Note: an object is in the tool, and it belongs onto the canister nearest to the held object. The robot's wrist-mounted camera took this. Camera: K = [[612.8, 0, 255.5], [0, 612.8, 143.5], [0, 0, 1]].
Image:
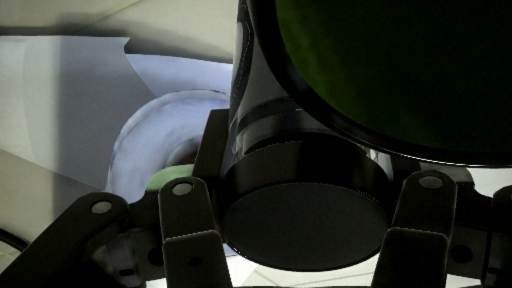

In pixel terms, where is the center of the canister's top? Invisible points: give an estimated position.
[305, 151]
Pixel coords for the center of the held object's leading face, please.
[305, 193]
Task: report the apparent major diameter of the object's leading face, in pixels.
169 px
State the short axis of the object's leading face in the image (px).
97 px
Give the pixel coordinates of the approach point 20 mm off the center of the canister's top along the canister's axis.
[304, 216]
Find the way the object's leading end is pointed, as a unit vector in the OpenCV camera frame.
[0.05, -0.77, 0.63]
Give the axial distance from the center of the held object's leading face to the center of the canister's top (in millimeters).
13.1 mm
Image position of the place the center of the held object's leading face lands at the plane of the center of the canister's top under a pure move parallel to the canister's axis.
[305, 151]
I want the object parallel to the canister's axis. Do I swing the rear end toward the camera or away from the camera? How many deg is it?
away, 7 degrees
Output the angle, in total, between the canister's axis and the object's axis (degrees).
7 degrees
